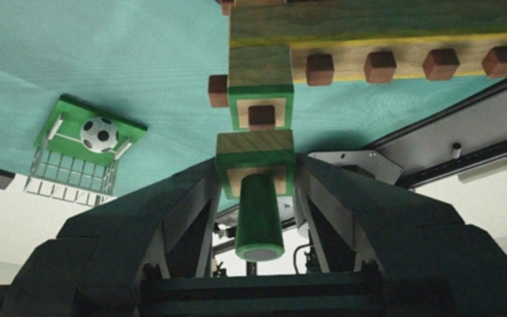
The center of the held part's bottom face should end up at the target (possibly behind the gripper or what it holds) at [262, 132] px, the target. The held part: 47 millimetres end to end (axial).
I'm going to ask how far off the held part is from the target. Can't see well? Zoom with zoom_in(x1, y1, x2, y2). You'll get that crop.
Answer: zoom_in(160, 50, 380, 270)
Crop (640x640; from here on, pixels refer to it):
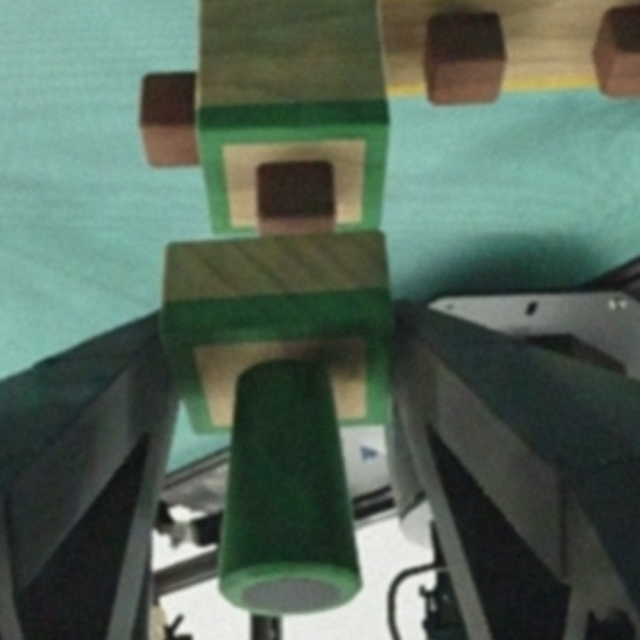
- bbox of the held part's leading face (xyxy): [162, 223, 385, 353]
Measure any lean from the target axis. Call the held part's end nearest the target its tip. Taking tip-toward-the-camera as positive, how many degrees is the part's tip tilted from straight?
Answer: -3 degrees
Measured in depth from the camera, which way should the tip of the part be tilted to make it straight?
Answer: Toward the camera
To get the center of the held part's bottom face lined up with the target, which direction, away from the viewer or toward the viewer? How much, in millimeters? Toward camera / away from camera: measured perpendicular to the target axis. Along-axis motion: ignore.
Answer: 9.3 mm away
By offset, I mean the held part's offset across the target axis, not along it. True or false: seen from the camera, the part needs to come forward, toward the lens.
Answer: False
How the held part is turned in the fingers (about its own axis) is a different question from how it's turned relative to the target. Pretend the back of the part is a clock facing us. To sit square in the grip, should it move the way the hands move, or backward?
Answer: It should move the way the hands move, 2°.
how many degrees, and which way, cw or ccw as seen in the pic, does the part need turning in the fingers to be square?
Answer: 2° cw
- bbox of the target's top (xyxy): [257, 216, 335, 261]
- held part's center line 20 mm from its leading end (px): (284, 409)
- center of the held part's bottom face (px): (281, 293)
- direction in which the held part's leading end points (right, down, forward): [-0.02, -0.84, 0.55]
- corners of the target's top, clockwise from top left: (257, 219), (335, 216), (334, 258), (261, 261)
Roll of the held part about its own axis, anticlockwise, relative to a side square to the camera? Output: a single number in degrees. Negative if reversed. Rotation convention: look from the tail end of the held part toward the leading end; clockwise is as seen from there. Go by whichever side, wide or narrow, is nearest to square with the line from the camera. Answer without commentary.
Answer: +3
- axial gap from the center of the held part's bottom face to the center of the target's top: 16.1 mm
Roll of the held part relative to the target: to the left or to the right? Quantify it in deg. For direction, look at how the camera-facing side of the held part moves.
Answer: 2 deg left
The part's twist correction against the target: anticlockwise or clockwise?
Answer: The twist correction is clockwise.
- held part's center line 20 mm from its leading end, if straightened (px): (284, 413)
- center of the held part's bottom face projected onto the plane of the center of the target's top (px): (278, 207)
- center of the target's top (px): (297, 239)
